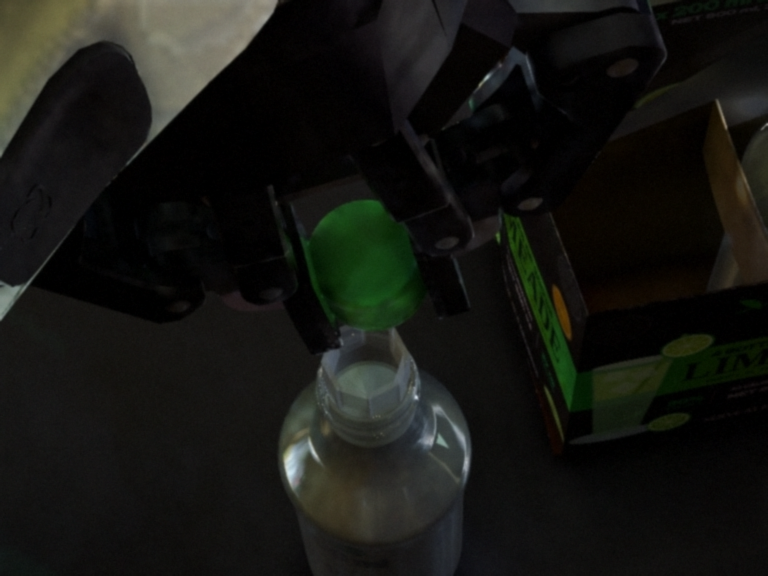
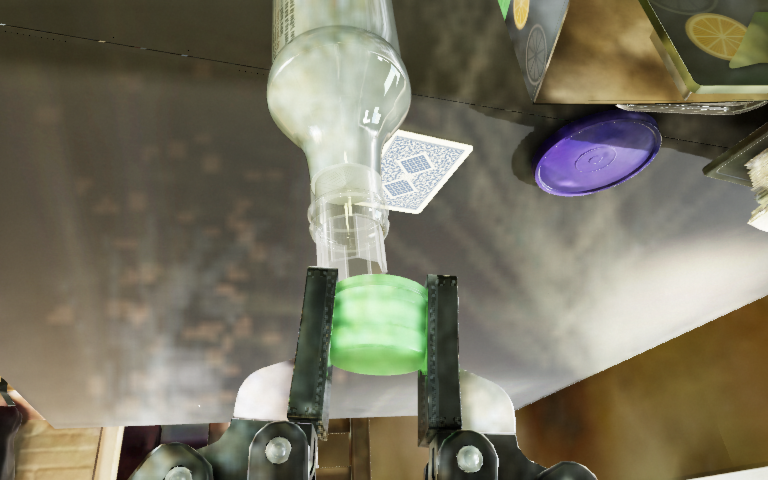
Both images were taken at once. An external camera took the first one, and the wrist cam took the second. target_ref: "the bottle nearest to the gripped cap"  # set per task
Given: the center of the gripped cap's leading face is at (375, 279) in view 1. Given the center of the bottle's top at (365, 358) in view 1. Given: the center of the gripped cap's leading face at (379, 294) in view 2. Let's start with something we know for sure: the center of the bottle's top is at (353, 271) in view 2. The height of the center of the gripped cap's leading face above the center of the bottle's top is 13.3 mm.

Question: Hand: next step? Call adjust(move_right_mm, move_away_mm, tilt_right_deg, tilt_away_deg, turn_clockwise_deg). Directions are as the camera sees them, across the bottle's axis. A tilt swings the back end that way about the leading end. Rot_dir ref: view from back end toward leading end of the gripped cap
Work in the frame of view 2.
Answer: adjust(-6.7, 12.3, 8, 0, 0)
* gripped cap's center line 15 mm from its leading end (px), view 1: (364, 255)
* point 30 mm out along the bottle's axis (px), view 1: (360, 308)
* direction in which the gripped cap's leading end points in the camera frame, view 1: [0.16, 0.35, 0.92]
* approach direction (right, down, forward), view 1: [0.03, 0.39, 0.92]
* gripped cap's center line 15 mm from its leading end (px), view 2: (377, 351)
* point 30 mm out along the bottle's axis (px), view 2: (360, 375)
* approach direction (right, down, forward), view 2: [-0.10, -0.86, 0.49]
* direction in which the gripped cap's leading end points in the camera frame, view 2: [0.04, -0.87, 0.50]
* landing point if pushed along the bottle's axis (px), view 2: (375, 249)
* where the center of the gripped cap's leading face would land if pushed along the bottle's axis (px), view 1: (377, 302)
